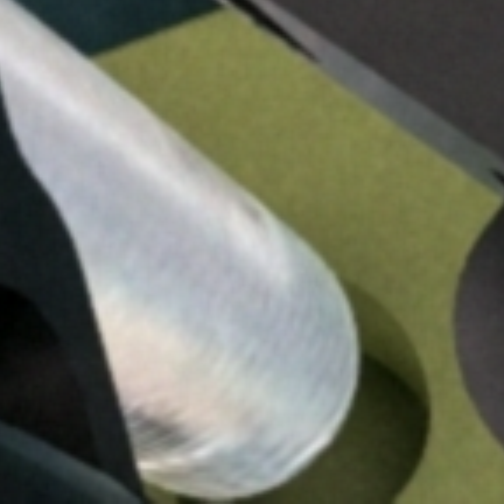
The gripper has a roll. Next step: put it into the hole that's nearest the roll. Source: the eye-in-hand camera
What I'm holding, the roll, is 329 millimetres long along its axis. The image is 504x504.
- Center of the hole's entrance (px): [277, 399]
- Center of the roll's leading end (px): [226, 357]
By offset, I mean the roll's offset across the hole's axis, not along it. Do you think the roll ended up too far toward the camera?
No
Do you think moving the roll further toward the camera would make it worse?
No
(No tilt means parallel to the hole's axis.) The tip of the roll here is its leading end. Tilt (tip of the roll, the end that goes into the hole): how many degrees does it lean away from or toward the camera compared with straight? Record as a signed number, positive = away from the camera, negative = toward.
2°
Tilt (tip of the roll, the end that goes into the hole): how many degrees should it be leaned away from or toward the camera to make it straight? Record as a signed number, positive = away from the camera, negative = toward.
-2°
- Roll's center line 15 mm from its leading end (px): [177, 327]
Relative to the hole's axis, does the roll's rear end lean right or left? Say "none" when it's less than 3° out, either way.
Left
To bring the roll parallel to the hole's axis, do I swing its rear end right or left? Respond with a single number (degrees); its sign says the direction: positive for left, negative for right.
-15
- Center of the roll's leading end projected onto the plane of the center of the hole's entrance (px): [243, 396]
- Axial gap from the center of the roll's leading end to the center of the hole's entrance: 13.5 mm
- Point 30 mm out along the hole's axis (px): [240, 309]
